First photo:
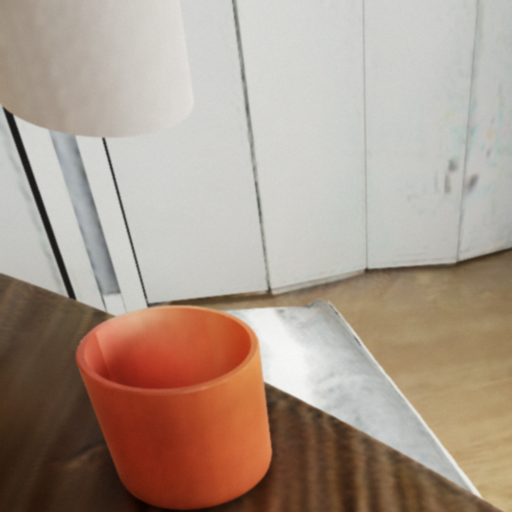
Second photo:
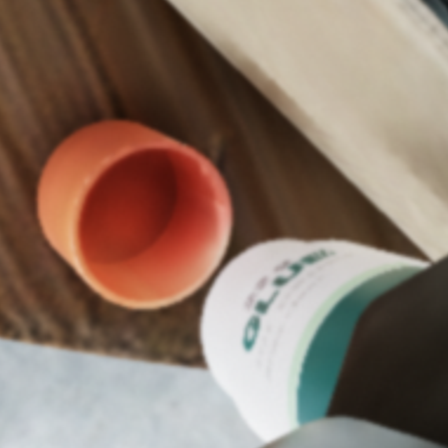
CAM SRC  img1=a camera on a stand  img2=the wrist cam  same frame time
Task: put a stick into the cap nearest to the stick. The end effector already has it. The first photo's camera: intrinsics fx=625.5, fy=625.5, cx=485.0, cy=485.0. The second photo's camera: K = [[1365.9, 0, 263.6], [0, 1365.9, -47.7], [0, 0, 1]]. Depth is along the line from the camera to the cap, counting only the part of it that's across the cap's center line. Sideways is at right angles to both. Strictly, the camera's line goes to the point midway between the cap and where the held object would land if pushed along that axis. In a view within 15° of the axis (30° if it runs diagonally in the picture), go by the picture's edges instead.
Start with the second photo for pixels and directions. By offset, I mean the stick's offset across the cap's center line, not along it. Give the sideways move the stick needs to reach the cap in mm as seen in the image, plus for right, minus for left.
-8.6 mm
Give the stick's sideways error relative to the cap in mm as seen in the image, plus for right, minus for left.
+8.6 mm
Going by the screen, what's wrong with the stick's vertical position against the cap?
It's low
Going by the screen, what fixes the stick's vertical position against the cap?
Bring it higher
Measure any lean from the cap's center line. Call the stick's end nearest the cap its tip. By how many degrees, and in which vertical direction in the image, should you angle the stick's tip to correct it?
9° up
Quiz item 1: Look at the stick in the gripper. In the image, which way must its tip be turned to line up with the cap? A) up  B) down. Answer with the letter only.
A
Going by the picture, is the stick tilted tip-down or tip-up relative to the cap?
tip-down
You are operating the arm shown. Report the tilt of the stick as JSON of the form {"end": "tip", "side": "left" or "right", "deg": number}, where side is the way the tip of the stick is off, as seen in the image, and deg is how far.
{"end": "tip", "side": "right", "deg": 7}
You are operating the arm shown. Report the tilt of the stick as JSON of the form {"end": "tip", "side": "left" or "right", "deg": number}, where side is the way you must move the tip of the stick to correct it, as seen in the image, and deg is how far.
{"end": "tip", "side": "left", "deg": 7}
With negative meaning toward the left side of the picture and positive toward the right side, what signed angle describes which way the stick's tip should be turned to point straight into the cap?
-7°
